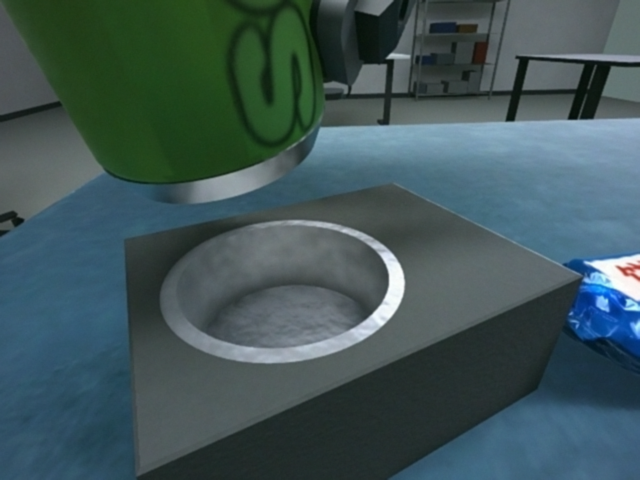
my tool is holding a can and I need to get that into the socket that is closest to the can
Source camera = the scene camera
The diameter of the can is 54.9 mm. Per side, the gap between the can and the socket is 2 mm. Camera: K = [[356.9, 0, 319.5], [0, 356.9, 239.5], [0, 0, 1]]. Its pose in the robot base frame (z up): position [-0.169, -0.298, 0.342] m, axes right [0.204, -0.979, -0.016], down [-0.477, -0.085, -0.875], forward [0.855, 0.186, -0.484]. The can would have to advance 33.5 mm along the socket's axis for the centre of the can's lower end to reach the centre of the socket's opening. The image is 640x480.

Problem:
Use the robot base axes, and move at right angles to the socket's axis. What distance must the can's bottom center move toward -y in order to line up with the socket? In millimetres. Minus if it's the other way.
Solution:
15.4
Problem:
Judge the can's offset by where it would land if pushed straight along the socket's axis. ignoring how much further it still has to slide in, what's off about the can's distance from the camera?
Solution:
it's too far
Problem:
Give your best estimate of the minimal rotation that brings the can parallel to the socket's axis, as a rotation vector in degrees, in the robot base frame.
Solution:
[4, 14, 0]
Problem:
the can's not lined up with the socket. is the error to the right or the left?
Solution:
to the left
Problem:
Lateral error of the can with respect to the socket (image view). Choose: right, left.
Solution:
Left
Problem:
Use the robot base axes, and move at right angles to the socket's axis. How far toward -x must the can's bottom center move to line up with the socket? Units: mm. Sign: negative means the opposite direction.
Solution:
4.1
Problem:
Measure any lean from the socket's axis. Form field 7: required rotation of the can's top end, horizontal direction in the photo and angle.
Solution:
Right, 9°
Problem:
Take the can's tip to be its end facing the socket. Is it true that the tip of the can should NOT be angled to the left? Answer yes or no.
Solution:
no
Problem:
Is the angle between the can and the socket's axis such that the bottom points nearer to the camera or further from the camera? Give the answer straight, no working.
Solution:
Further
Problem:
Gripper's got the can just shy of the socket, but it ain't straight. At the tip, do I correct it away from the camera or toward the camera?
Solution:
Toward
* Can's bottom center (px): (223, 148)
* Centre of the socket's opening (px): (284, 271)
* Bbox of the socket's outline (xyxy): [176, 225, 388, 348]
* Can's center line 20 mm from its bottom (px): (196, 66)
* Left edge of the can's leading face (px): (127, 169)
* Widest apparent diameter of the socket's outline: 213 px
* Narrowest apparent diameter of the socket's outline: 121 px
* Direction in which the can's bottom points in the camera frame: [0.13, 0.74, 0.66]
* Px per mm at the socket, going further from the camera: 2.0
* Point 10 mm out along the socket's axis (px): (282, 240)
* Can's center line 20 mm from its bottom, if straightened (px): (211, 62)
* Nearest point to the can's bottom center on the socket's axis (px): (275, 155)
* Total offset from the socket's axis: 15.9 mm
